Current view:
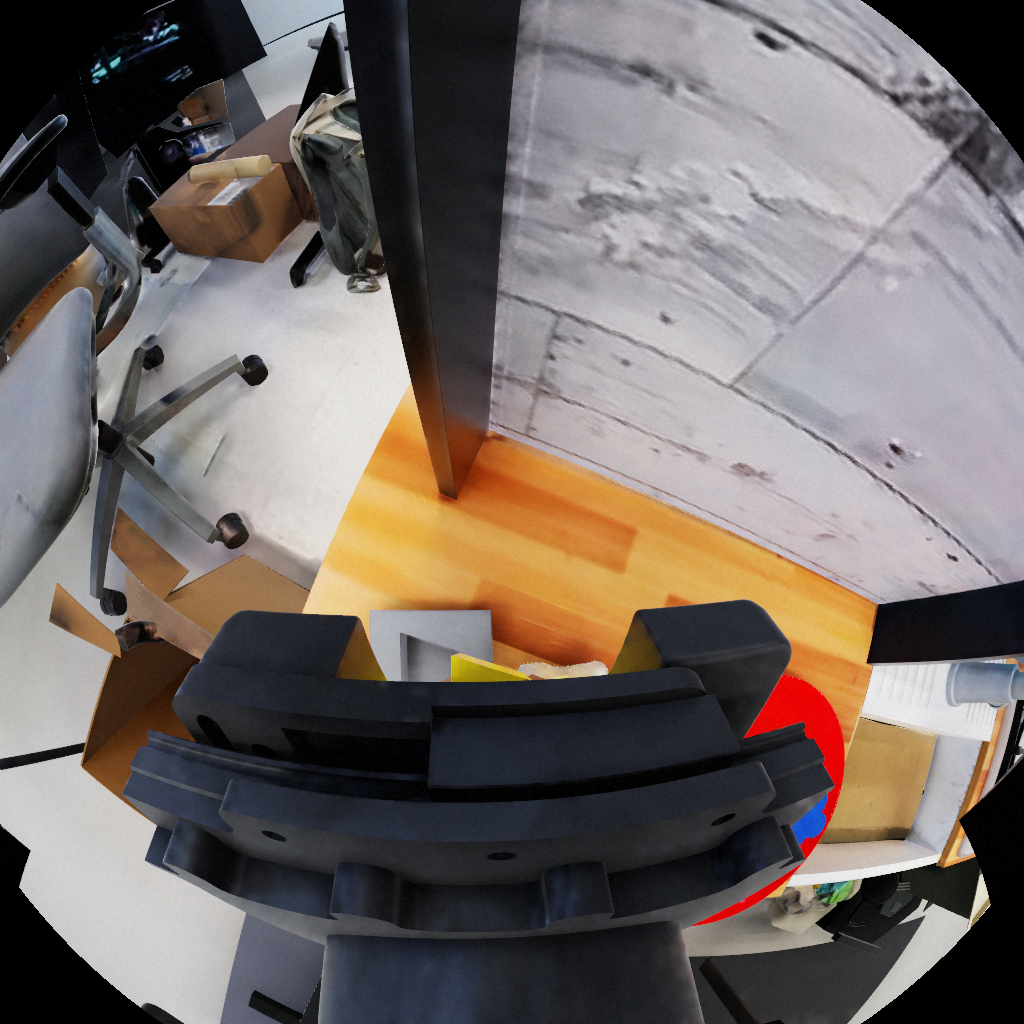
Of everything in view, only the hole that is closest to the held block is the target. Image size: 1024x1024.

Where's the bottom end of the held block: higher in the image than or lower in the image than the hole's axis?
lower

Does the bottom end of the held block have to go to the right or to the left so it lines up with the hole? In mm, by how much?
28.9 mm left

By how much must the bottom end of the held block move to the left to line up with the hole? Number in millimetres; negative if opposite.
28.9

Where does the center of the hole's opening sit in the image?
(432, 684)

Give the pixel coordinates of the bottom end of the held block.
(492, 707)

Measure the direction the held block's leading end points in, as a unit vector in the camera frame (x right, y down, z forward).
[-0.05, 0.30, 0.95]

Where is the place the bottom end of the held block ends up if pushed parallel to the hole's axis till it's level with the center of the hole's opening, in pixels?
(491, 694)
